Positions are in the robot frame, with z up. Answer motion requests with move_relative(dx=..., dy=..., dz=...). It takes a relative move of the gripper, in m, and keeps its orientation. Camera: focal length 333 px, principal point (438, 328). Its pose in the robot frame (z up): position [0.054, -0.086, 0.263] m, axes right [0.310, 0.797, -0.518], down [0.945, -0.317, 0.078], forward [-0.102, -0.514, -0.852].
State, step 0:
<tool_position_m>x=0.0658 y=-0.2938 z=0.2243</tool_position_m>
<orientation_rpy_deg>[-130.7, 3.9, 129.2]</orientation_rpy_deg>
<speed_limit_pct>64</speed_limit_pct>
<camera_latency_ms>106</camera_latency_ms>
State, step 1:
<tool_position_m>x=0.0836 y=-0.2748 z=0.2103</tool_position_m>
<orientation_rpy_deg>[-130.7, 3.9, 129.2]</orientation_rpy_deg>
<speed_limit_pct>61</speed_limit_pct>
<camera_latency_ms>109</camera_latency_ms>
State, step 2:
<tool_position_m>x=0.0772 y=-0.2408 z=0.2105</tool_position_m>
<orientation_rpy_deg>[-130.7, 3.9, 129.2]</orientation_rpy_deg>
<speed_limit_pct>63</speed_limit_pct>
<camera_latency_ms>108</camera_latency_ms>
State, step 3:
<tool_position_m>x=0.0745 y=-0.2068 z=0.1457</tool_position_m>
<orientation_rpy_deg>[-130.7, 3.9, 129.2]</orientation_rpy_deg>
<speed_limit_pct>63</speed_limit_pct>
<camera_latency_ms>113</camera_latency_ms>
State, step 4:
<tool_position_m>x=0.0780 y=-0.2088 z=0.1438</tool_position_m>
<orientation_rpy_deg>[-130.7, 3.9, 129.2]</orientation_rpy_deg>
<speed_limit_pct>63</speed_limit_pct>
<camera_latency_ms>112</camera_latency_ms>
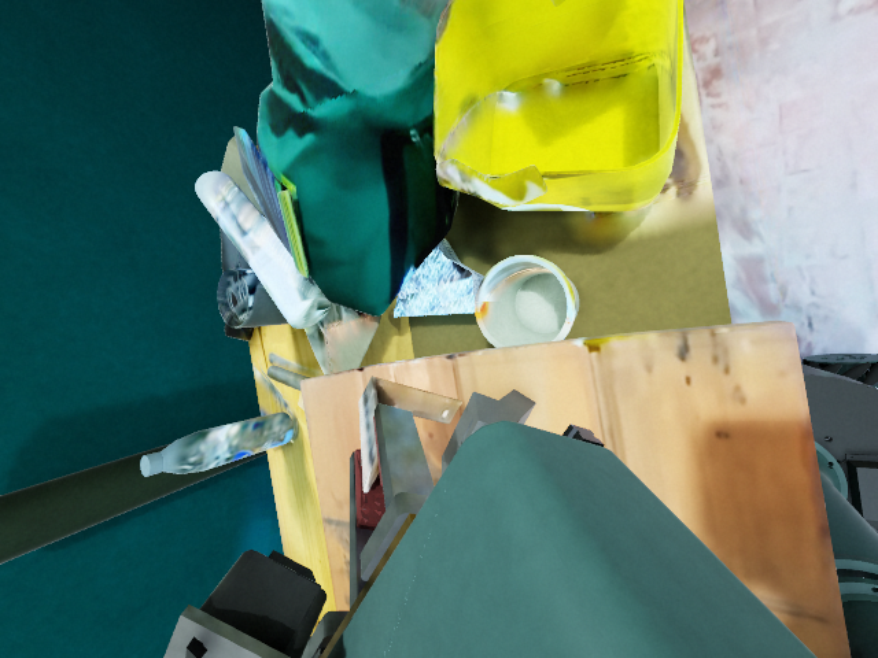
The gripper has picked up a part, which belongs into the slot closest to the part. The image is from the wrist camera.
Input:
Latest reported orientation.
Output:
[-130.7, 3.9, 129.2]
